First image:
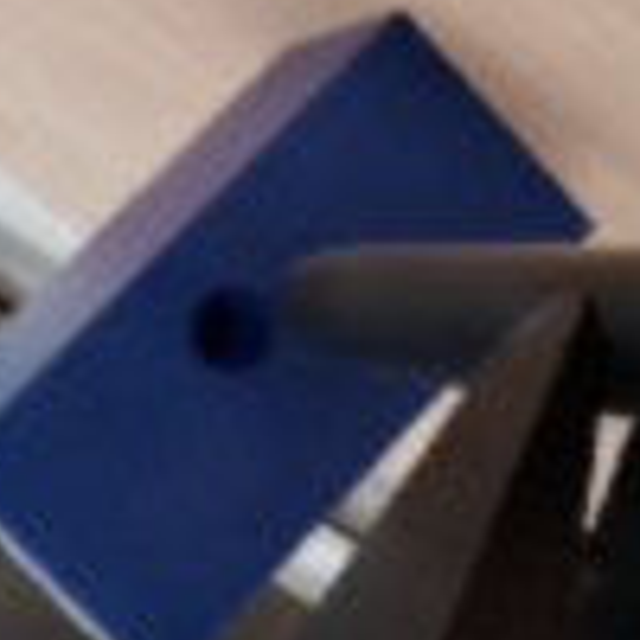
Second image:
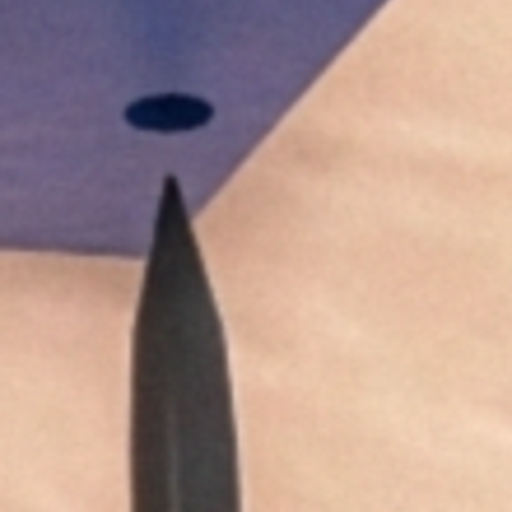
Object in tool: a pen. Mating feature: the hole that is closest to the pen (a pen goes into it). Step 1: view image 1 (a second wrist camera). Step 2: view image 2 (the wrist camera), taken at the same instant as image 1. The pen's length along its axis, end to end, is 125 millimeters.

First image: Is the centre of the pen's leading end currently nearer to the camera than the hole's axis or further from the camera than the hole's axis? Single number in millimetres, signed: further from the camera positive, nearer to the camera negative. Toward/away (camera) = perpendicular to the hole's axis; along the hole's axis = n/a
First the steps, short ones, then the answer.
The first image: leading end at (263, 300), hole at (231, 330)
The second image: leading end at (170, 176), hole at (168, 113)
Let g be the gap along the axis, d the offset away from the first image's camera, and s the offset downward in the first image
s ≈ -2.8 mm
In the first image it looks 2.4 mm out along the axis: 0.29 g + 0.96 d + 0.03 s = 2.4
In the second image it looks 5.3 mm out along the axis: 0.89 g + 0.15 d - 0.42 s = 5.3
Solving: g = 4.4 mm, d = 1.3 mm
Answer: 1.3
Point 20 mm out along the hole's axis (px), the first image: (308, 340)
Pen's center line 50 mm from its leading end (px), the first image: (530, 322)
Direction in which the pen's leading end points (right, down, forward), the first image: [-0.26, 0.07, 0.96]
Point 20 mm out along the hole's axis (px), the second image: (181, 340)
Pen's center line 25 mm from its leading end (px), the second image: (183, 465)
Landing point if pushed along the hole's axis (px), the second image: (167, 129)
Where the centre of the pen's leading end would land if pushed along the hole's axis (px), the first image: (248, 299)
